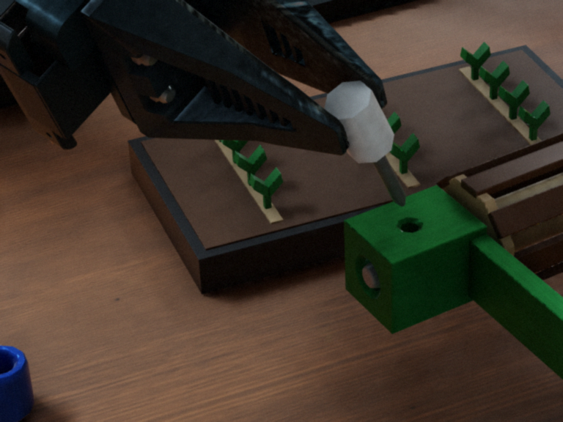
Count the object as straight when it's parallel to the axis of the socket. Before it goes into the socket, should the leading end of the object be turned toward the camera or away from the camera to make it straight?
toward
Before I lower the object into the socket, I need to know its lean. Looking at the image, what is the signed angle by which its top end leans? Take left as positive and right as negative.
17°
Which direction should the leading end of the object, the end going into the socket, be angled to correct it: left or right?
left
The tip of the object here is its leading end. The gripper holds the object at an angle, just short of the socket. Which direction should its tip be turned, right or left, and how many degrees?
Left, 17 degrees
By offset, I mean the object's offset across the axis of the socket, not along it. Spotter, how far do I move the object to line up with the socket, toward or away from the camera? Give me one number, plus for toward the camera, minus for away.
+1.8 mm
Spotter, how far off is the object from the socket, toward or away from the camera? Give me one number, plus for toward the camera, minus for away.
-1.8 mm
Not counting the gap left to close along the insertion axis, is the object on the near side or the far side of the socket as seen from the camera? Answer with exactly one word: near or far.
far
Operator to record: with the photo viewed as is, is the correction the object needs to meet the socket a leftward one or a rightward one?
Rightward
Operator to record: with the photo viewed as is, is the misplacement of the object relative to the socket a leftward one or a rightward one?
Leftward
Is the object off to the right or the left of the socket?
It's off to the left.
